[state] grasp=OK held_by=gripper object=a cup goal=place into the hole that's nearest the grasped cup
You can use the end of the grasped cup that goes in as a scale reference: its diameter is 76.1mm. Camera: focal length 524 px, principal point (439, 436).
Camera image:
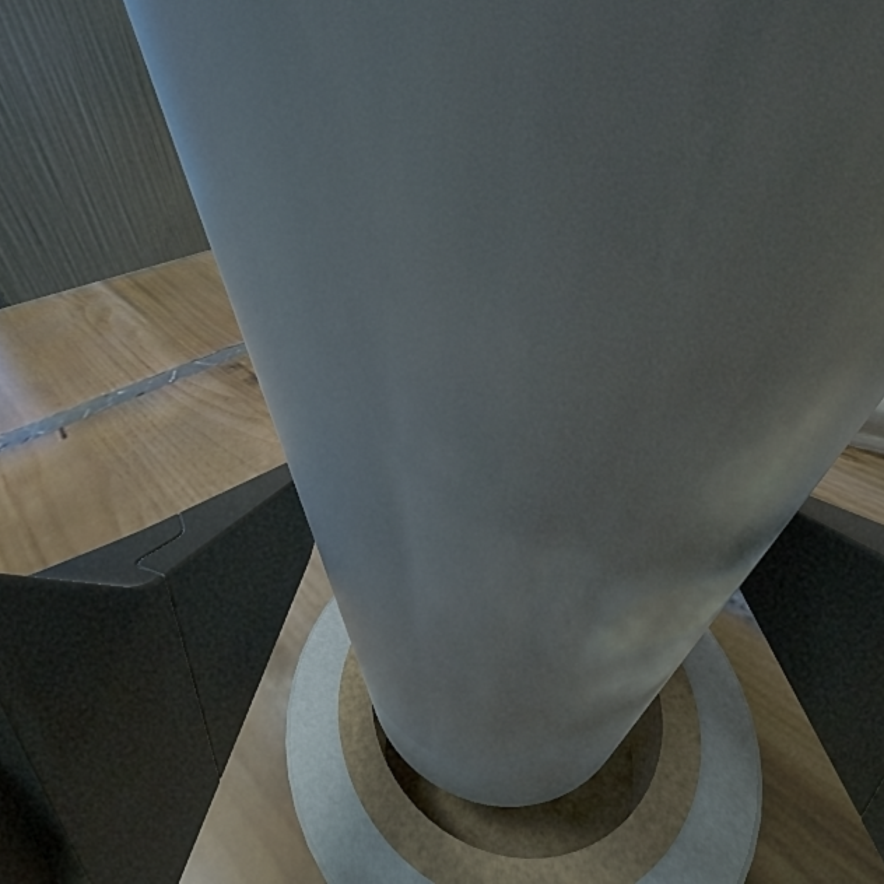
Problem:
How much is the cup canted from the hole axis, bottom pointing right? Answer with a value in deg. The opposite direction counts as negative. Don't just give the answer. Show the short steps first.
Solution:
Bottom at (496, 658)
50 mm back along its center line: (510, 543)
If it were straight, that would be at (504, 543)
The difference has a component of 5.5 px right
At about 4.59 px/mm, that's 5.5 / 4.59 = 1.2 mm
Its back end leans asin(1.2 / 50) = 1° that way, so its bottom points left
So: -1
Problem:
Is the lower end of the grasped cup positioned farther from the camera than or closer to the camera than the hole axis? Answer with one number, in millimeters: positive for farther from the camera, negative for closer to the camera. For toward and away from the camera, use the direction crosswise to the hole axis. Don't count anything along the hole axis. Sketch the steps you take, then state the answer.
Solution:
Bottom at (496, 658), hole at (513, 681)
Gap along the axis ≈ 1.0 mm
Pushed straight in, it lands at (496, 660)
Its miss has a component of 18.2 px farther from the camera
Scale that way ≈ 3.49 px/mm
Offset = 18.2 / 3.49 = 5.2 mm
So: 5.2
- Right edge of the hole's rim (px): (661, 707)
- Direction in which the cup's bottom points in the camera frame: [0.01, 0.78, 0.63]
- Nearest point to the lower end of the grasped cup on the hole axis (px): (513, 679)
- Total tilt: 1°
